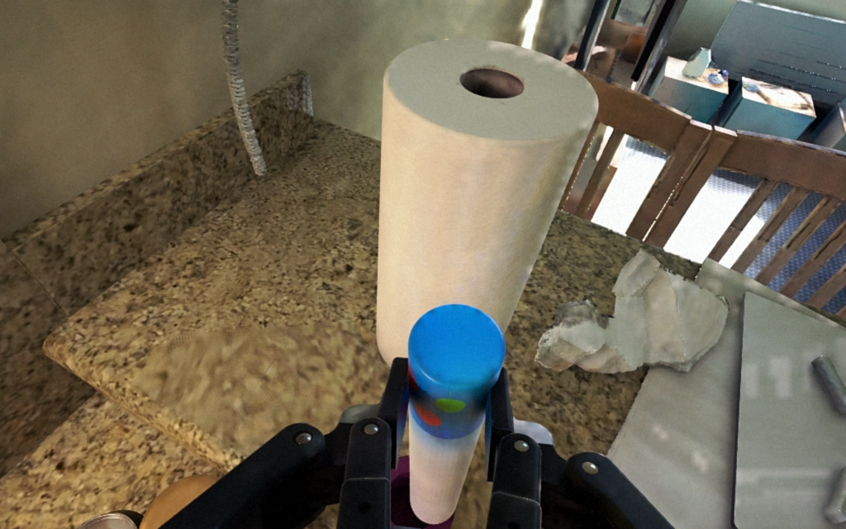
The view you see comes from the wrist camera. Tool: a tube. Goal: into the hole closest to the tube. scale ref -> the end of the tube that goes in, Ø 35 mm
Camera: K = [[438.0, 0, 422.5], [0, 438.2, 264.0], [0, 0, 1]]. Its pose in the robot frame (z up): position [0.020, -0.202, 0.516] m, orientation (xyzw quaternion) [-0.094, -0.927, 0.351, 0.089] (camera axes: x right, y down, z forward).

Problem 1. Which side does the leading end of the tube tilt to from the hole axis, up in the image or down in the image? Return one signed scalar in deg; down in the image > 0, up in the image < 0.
-2

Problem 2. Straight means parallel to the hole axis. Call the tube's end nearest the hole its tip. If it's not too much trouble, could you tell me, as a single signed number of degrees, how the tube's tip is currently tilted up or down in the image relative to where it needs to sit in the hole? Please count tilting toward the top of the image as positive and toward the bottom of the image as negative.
+2°

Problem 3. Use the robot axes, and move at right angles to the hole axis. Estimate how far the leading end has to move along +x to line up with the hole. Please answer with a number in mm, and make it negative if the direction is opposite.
14.4

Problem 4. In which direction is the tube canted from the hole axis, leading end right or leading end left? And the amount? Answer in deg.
6 degrees right

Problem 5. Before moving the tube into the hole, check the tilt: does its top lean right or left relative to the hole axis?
left

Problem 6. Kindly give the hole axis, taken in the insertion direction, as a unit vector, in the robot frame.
[0.00, 0.00, -1.00]

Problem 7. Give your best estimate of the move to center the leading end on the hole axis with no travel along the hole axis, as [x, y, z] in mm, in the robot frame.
[14.4, -3.5, 0.0]
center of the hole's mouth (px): [412, 500]
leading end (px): [433, 497]
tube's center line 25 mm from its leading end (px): [434, 488]
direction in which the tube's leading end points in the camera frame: [0.00, 0.65, 0.76]
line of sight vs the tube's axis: 13 degrees

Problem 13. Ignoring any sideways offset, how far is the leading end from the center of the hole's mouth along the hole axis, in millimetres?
Hard to tell when looking along the axis: about 0 to 26 mm. A look from the side would help.
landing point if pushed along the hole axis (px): [432, 500]
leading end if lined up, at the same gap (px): [413, 497]
